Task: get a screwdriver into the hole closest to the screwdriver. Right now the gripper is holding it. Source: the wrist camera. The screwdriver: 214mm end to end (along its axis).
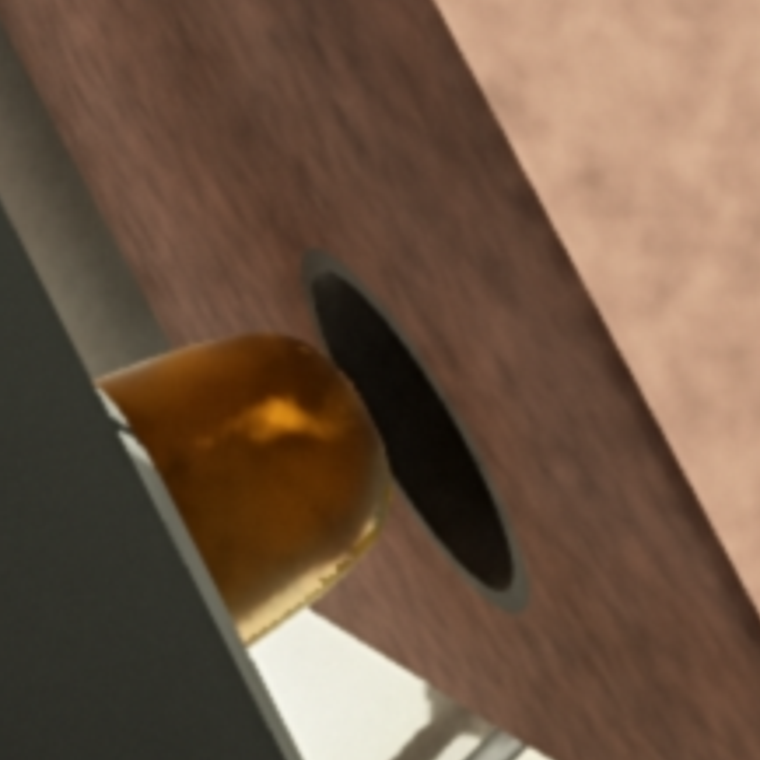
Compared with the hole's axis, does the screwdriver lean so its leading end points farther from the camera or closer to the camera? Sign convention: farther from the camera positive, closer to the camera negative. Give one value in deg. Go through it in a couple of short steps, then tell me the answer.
If it were straight, the screwdriver would be seen about 78° from end-on
It's seen about 79° from end-on
Its back end leans 79 - 78 = 1° farther from the camera, so its leading end points closer to the camera
=> -1
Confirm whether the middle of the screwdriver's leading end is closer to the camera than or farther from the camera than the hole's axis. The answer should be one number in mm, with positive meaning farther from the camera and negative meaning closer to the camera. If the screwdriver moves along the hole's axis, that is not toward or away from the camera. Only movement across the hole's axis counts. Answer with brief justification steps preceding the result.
Leading end at (359, 411), hole at (408, 429)
Gap along the axis ≈ 0.8 mm
Pushed straight in, it lands at (368, 407)
Its miss has a component of 23.2 px farther from the camera
Scale that way ≈ 3.05 px/mm
Offset = 23.2 / 3.05 = 7.6 mm
=> +7.6
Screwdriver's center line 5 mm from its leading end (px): (302, 443)
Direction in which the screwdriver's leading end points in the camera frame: [0.88, -0.44, 0.14]
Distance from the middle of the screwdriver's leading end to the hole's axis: 8.1 mm
